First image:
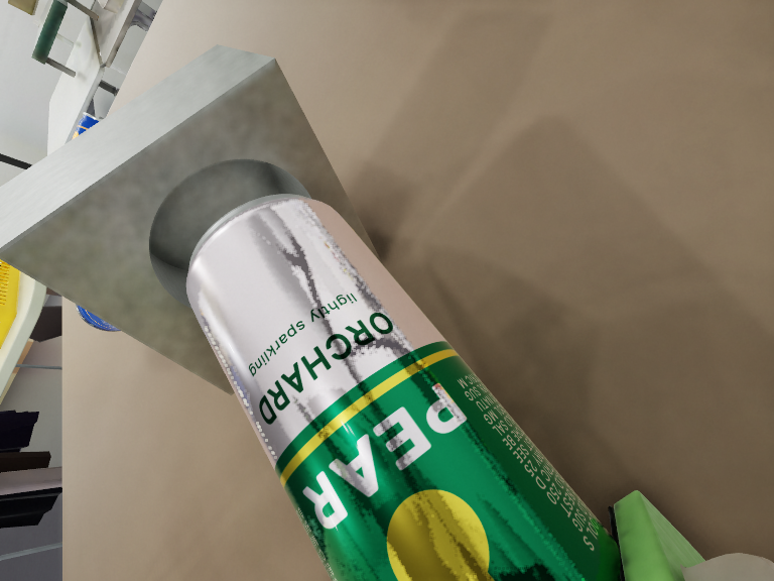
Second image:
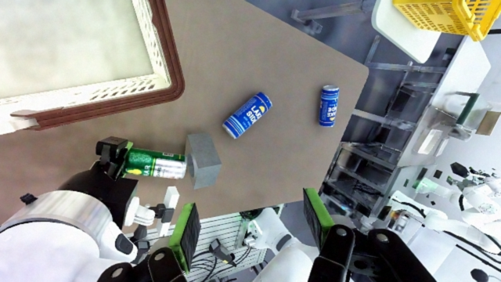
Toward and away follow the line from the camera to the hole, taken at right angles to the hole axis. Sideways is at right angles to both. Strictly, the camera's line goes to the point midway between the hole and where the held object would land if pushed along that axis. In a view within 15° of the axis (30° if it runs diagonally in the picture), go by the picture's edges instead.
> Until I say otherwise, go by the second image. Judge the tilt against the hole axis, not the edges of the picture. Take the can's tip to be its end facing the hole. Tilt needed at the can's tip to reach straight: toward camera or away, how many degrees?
Away, 3°
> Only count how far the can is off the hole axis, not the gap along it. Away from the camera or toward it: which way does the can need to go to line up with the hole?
toward
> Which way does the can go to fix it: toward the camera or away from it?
Toward the camera, 2.0 mm.
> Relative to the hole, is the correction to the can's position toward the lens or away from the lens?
Toward the lens
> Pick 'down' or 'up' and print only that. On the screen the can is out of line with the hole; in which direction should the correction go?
up
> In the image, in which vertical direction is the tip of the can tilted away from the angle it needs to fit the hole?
Down
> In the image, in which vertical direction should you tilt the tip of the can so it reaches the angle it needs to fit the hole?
Up
